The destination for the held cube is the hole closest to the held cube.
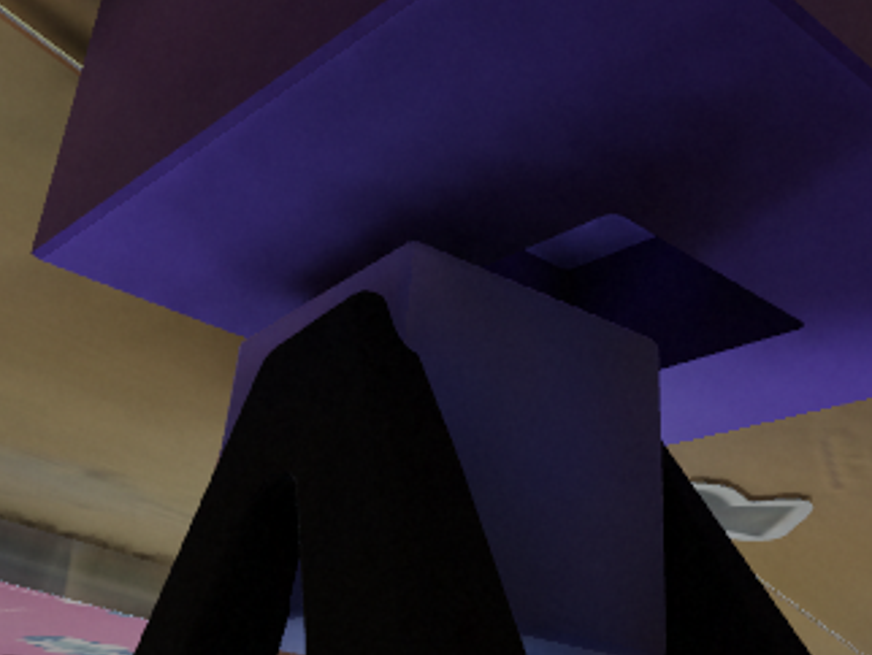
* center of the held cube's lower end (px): (441, 338)
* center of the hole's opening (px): (586, 320)
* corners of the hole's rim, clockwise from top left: (371, 314), (614, 211), (809, 326), (566, 397)
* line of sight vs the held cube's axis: 67°
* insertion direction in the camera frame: [0.07, -0.86, 0.50]
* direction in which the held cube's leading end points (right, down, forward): [0.09, -0.86, 0.50]
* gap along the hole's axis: 5.0 mm
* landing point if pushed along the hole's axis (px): (444, 290)
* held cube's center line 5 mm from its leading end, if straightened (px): (438, 388)
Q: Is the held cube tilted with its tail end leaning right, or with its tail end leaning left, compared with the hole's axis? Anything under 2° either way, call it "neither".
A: neither
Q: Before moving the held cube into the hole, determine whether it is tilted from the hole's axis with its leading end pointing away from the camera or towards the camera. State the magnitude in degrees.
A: 0°
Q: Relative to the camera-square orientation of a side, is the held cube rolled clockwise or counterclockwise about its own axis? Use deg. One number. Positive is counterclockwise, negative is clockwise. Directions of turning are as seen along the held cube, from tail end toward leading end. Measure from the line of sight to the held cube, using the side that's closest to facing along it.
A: -35
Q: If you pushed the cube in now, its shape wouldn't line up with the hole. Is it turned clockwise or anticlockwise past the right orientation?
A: It's turned anticlockwise past it.
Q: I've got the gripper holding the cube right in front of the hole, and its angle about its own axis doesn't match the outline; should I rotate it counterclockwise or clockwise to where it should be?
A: Rotate it 6° clockwise.
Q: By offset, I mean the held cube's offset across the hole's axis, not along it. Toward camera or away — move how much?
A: 5.6 mm away from the camera.
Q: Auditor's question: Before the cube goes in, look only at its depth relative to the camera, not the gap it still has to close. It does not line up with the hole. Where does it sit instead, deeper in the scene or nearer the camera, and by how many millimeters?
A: Nearer the camera, 5.6 mm
